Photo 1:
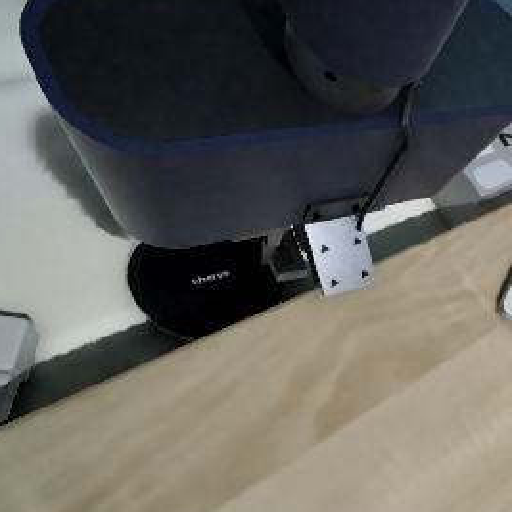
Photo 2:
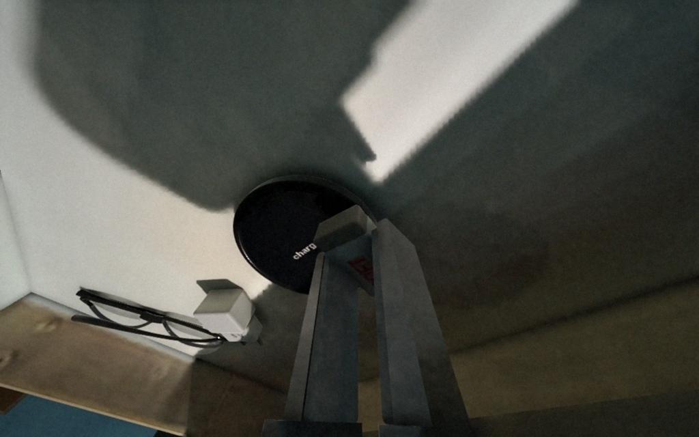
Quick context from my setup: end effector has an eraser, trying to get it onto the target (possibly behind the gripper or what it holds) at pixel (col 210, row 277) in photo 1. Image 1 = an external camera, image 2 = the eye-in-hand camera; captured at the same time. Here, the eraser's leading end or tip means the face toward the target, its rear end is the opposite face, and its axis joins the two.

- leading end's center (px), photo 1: [280, 252]
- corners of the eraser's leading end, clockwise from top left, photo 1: [254, 228], [284, 224], [306, 276], [276, 282]
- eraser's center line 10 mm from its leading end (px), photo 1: [281, 245]
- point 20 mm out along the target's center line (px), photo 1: [209, 262]
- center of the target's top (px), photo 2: [306, 250]
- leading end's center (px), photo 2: [364, 245]
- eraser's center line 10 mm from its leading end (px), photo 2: [363, 262]
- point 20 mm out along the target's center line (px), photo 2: [295, 276]
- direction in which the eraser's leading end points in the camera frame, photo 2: [0.10, -0.59, 0.80]
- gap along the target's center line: 19.7 mm
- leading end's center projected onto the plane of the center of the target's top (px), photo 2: [366, 219]
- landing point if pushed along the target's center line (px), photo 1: [277, 267]
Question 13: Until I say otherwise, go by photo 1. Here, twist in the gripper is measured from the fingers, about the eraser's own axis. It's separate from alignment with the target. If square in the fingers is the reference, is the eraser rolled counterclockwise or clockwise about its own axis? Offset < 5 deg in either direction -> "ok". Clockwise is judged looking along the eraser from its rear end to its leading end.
ok
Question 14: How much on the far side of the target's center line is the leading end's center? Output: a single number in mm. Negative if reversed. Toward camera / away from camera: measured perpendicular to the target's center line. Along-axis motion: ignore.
+14.7
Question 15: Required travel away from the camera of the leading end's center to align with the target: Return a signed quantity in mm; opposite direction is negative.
-14.7
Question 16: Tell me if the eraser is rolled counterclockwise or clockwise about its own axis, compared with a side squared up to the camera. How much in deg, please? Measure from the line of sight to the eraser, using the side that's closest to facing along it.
counterclockwise, 28 deg
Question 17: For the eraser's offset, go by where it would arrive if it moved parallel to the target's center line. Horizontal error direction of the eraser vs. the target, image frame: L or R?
R
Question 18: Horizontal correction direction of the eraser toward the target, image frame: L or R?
L
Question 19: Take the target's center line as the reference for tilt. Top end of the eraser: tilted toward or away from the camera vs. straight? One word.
toward
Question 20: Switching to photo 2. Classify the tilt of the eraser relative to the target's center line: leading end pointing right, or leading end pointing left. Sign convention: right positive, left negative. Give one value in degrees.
-1
